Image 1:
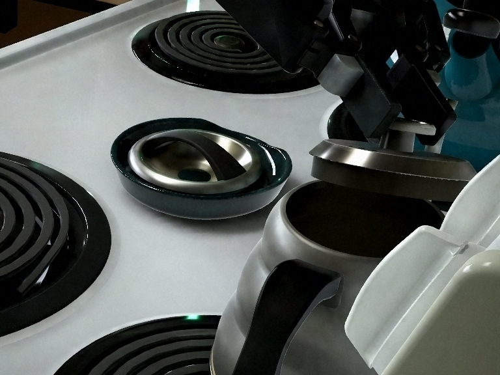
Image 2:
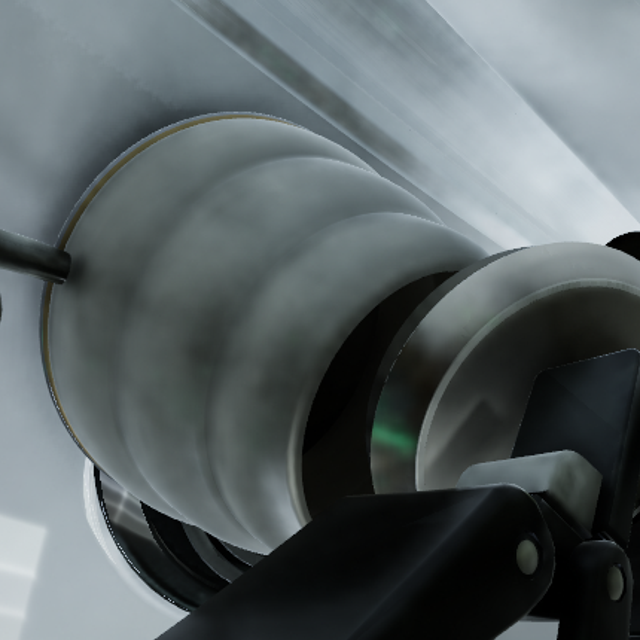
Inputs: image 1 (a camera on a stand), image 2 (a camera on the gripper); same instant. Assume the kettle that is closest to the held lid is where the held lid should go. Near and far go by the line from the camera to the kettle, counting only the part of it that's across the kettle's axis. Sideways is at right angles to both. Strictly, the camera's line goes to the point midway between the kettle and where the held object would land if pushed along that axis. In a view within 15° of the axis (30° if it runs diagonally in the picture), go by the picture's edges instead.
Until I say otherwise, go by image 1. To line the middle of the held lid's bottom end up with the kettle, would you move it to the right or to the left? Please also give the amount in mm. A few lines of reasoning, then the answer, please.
Leading end at (390, 186), kettle at (364, 216)
Gap along the axis ≈ 22.7 mm
Pushed straight in, it lands at (383, 226)
Its miss has a component of 20.4 px to the right
Scale that way ≈ 2.03 px/mm
Offset = 20.4 / 2.03 = 10.0 mm
Answer: 10.0 mm left
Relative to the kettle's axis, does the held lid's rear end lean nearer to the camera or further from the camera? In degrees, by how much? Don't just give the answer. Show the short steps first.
If it were straight, the held lid would be seen about 63° from end-on
It's seen about 85° from end-on
Its rear end leans 85 - 63 = 22° further from the camera, so its leading end points nearer to the camera
Answer: 22° further
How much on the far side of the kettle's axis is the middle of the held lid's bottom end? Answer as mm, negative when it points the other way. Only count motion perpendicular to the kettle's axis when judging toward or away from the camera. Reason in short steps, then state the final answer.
Image 1: leading end at (390, 186), kettle at (364, 216)
Image 2: leading end at (529, 411), kettle at (433, 426)
Let g be the gap along the axis, d the offset away from image 1's camera, and s the offset to the right in image 1
s ≈ 10.0 mm
In image 1 it looks 16.5 mm out along the axis: 0.87 g + 0.49 d - 0.01 s = 16.5
In image 2 it looks 18.5 mm out along the axis: 0.78 g - 0.55 d - 0.29 s = 18.5
Solving: g = 22.8 mm, d = -6.6 mm
Answer: -6.6
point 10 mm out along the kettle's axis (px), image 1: (367, 199)
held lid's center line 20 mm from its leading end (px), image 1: (397, 145)
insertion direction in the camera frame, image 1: [-0.10, 0.87, 0.47]
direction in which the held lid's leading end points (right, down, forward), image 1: [-0.14, 0.98, 0.11]
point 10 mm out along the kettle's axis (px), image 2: (463, 439)
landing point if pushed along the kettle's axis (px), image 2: (456, 384)
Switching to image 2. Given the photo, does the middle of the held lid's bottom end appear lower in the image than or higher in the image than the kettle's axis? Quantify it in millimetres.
11.9 mm higher
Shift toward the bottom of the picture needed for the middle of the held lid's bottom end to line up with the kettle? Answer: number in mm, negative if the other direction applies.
11.9
